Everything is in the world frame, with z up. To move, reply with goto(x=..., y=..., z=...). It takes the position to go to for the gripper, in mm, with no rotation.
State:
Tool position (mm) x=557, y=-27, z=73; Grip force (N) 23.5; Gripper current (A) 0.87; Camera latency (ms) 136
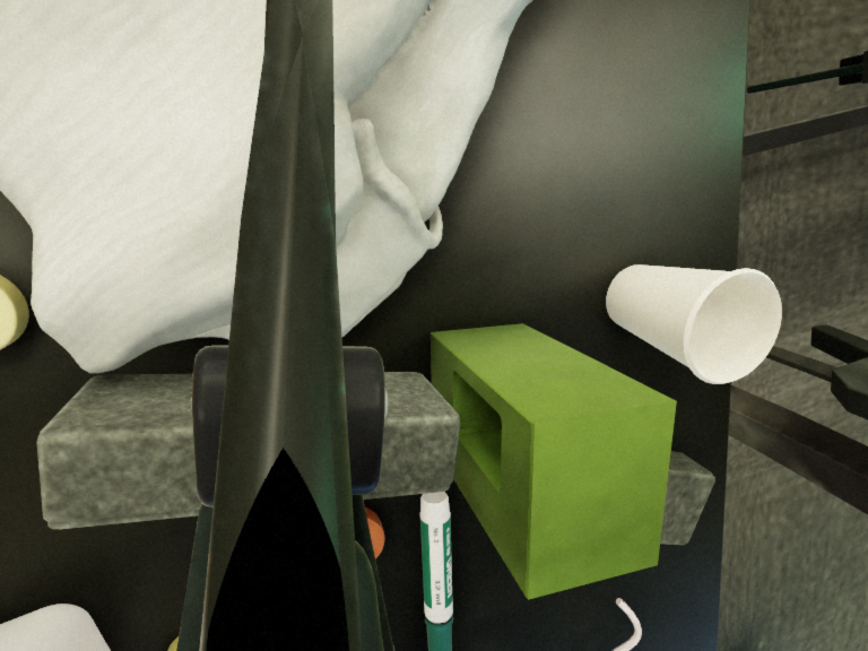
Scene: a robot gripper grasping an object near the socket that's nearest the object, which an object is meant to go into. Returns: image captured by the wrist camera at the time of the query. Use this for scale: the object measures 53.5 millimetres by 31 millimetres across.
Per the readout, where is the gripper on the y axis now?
-27 mm
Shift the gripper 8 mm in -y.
goto(x=557, y=-35, z=73)
